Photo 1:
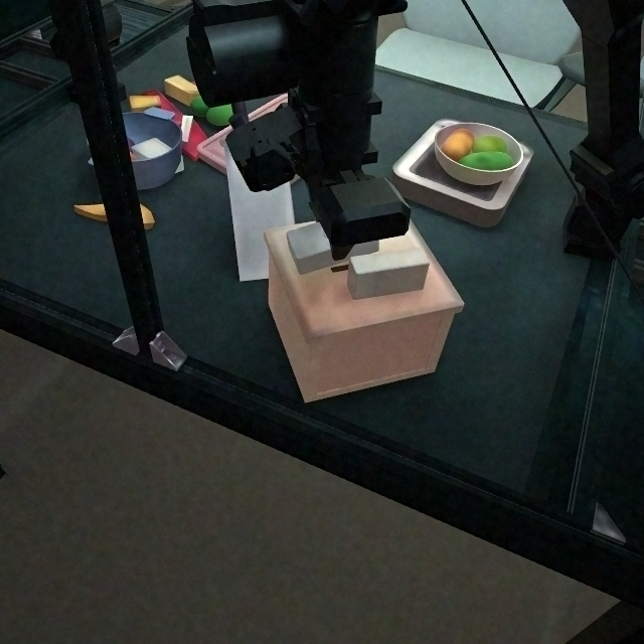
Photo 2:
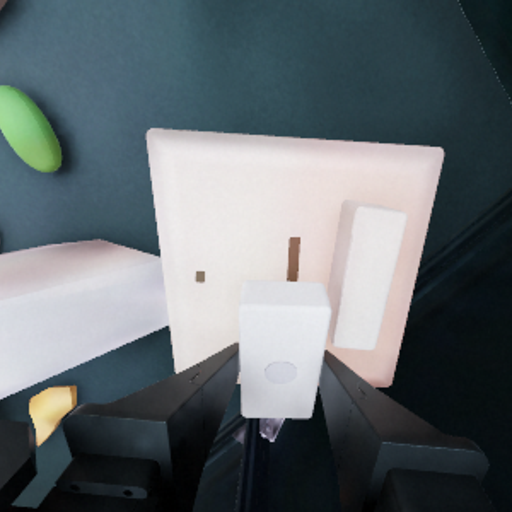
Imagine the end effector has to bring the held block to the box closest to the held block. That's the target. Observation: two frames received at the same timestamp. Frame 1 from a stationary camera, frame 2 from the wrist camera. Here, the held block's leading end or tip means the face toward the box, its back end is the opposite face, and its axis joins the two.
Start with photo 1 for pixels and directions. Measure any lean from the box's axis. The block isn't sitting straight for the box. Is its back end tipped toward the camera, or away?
Toward
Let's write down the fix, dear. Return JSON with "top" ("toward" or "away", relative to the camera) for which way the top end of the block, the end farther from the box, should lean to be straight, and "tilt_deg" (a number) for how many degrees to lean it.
{"top": "away", "tilt_deg": 5}
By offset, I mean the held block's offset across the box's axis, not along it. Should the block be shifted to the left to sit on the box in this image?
No
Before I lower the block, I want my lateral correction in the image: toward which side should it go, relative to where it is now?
The right.
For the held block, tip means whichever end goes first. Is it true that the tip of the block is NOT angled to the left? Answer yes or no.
yes
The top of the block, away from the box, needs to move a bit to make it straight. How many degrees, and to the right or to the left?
9° to the right
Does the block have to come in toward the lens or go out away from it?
out
